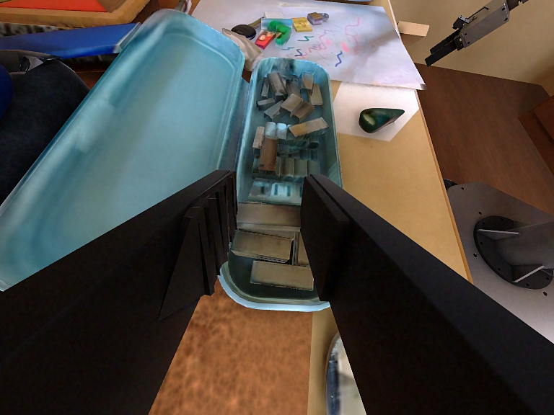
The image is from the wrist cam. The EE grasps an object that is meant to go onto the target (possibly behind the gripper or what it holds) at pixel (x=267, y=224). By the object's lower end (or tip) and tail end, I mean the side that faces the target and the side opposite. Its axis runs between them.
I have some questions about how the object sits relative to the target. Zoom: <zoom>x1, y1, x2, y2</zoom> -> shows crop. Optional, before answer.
<zoom>210, 160, 330, 280</zoom>
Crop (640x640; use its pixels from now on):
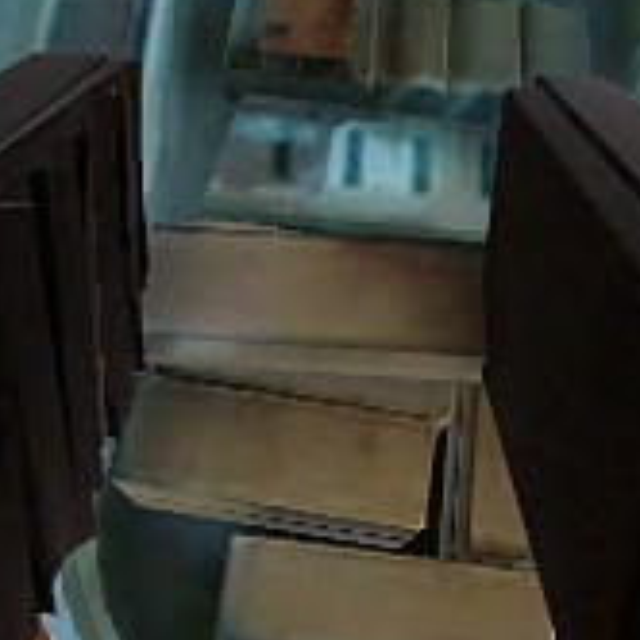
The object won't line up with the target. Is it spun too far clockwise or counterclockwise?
It's spun 5.8° too far counterclockwise.
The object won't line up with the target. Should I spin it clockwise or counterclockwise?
Spin it 5.8° clockwise.
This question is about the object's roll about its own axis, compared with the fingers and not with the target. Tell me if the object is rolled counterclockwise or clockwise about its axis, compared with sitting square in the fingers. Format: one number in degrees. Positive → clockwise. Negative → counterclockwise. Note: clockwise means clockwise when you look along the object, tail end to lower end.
1.6
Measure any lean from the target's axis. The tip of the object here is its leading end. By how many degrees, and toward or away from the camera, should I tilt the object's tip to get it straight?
5.3 degrees, away from the camera.
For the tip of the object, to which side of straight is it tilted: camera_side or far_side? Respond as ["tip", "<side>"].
["tip", "camera_side"]
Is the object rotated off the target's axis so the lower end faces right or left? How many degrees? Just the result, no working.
Right, 1.4°
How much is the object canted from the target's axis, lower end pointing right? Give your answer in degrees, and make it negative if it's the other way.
1.4
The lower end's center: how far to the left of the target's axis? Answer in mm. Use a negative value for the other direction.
-0.4
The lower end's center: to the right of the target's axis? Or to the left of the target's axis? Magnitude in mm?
Right, 0.4 mm
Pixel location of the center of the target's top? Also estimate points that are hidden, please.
(310, 345)
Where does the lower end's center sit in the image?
(316, 316)
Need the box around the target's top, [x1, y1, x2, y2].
[147, 271, 465, 422]
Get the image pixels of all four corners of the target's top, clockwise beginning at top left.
(172, 271), (465, 320), (454, 422), (147, 371)
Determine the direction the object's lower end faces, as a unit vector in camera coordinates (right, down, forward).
[-0.06, 0.48, 0.87]
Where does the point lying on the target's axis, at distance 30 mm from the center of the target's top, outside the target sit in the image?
(319, 231)
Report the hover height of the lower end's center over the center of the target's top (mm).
8.6 mm
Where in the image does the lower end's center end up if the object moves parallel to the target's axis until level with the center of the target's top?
(314, 342)
